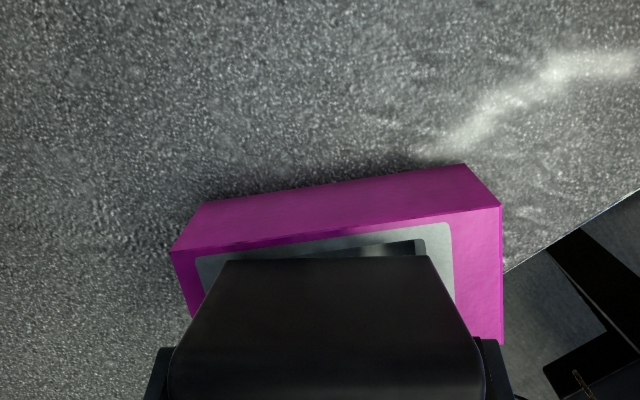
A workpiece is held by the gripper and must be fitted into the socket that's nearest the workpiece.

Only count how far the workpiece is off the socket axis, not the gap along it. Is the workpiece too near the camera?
No
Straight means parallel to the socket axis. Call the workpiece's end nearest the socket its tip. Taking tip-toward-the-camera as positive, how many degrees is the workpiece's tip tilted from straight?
-7 degrees
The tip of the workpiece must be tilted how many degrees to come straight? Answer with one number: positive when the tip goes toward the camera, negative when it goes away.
+7°
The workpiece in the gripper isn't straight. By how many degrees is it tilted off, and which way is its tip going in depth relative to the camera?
7°, tip away from the camera
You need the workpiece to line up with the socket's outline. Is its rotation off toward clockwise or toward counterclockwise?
It's off toward clockwise.
